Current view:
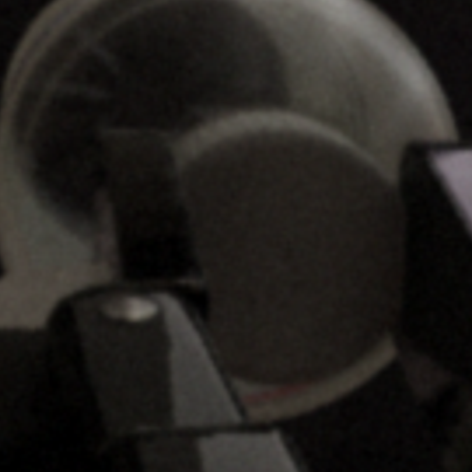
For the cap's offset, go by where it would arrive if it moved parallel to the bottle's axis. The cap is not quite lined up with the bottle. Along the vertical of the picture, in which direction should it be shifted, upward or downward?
Downward
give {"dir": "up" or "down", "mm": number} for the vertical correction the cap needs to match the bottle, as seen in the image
{"dir": "down", "mm": 1.5}
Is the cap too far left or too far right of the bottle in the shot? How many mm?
Left, 1.7 mm
